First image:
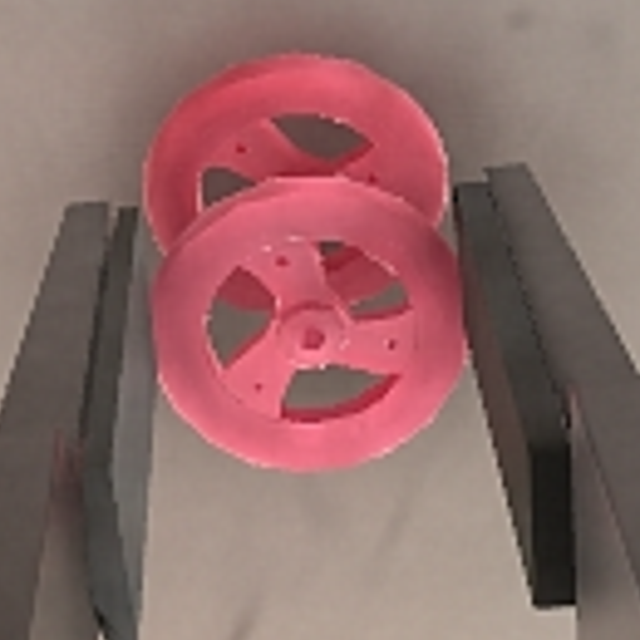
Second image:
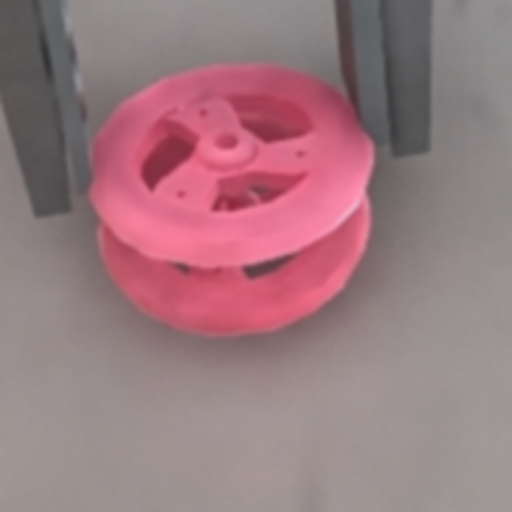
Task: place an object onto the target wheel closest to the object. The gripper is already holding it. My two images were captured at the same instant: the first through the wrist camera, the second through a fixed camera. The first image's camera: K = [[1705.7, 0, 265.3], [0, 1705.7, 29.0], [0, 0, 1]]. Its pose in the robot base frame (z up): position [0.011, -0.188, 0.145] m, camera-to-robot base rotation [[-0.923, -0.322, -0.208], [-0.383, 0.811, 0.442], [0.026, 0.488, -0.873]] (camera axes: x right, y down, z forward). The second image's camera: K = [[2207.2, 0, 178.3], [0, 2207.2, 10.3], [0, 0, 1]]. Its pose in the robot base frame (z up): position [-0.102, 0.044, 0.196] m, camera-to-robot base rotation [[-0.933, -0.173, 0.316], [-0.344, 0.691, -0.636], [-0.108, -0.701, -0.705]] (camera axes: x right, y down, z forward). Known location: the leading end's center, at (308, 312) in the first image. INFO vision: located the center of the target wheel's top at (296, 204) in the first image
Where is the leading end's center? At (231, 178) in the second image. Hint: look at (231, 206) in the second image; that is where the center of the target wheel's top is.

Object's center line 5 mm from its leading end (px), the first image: (310, 339)
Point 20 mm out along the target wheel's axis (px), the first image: (306, 333)
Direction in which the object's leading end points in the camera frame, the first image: [-0.02, -0.34, 0.94]
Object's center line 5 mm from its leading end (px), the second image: (226, 142)
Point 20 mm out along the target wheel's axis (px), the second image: (213, 85)
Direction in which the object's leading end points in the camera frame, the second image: [0.12, 0.81, 0.58]
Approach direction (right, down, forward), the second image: [0.11, 0.70, 0.70]
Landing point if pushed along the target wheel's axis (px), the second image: (240, 241)
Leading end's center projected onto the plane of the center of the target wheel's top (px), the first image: (303, 245)
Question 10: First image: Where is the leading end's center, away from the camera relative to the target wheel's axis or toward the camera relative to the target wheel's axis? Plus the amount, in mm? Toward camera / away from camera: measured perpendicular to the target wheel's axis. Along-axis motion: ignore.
5.1 mm away
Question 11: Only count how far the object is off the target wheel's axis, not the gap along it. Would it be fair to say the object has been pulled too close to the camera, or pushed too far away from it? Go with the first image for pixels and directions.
pushed
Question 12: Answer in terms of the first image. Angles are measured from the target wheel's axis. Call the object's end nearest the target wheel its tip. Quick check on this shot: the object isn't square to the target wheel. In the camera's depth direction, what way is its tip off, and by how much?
Away from the camera, 9°
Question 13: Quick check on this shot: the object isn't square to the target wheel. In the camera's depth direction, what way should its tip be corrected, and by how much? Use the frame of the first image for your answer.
Toward the camera, 9°
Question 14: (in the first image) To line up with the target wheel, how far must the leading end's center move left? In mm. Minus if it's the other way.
0.4
